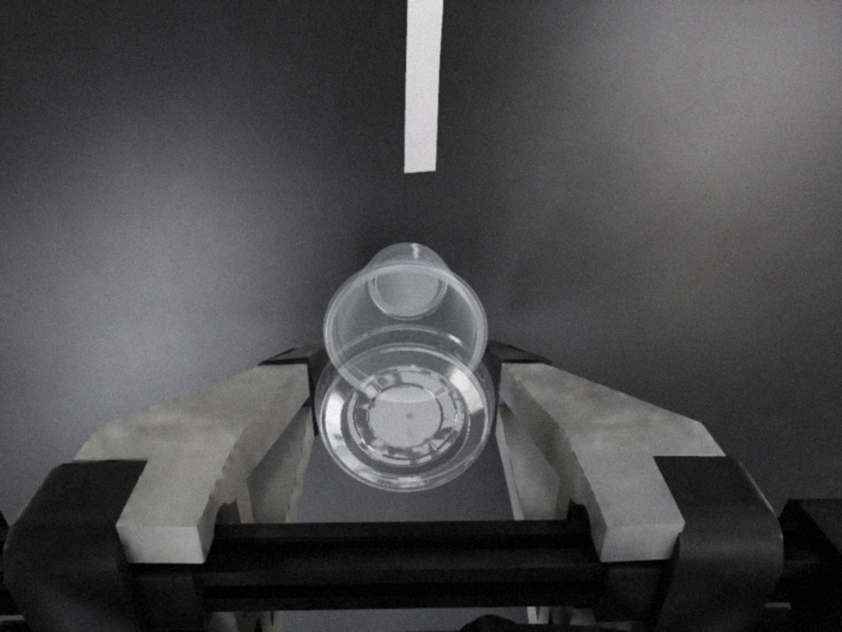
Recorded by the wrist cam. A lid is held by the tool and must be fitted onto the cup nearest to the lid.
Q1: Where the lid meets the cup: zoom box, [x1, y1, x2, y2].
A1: [220, 140, 560, 480]
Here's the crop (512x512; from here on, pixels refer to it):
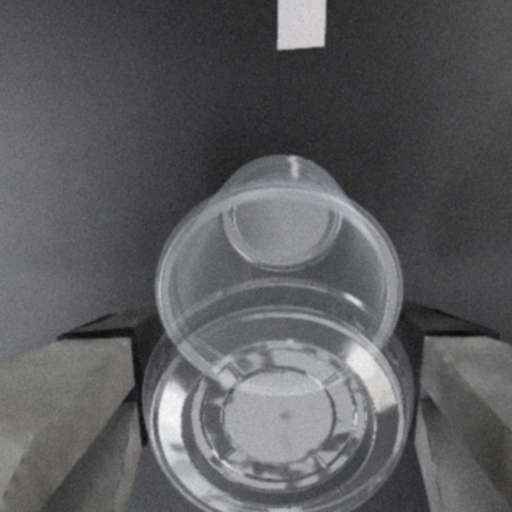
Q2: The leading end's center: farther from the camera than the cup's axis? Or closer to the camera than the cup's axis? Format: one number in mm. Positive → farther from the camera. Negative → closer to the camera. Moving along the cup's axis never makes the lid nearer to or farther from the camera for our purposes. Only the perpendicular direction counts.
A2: 15
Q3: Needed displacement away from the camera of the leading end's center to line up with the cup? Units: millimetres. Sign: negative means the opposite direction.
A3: -15
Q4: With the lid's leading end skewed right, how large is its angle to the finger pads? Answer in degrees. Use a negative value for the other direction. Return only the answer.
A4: 0.2
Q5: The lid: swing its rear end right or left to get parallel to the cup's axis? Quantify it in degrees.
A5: Left, 0.7°
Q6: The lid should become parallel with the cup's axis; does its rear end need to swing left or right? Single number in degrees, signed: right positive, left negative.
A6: -0.7
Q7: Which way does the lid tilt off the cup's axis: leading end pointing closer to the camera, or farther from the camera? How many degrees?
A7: Farther, 6.2°
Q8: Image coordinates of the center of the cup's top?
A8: (279,298)
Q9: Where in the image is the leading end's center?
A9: (279,402)
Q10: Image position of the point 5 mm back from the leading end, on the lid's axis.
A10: (278,418)
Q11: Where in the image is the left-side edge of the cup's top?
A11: (152,294)
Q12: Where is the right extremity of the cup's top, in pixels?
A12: (404,301)
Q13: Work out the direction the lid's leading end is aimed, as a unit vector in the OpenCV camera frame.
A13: [-0.02, -0.37, 0.93]
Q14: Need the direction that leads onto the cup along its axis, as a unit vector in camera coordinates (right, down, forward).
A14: [-0.01, -0.47, 0.88]
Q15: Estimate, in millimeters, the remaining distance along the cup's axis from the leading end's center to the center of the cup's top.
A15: 10 mm
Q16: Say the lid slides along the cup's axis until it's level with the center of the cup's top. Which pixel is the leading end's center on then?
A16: (279,370)
